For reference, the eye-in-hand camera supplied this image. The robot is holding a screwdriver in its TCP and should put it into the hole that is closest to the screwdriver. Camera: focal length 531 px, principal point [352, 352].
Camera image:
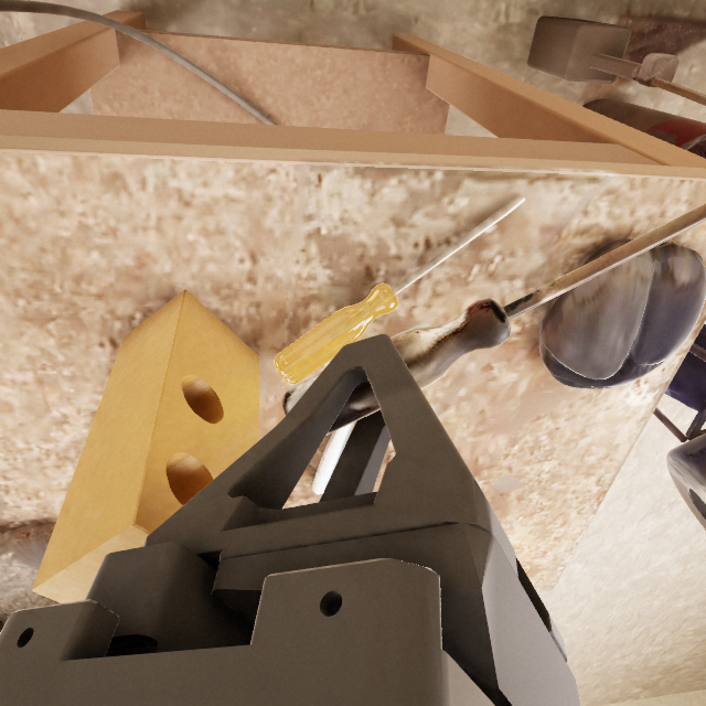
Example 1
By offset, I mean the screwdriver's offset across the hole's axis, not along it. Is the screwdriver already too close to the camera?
No

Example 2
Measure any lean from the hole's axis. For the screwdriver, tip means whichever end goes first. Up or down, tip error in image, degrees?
Up 6°

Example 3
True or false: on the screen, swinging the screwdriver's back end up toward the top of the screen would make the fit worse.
False

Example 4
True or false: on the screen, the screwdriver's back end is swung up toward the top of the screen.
False

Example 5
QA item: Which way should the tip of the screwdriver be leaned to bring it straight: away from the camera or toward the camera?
The tip should be leaned 5° away from the camera.
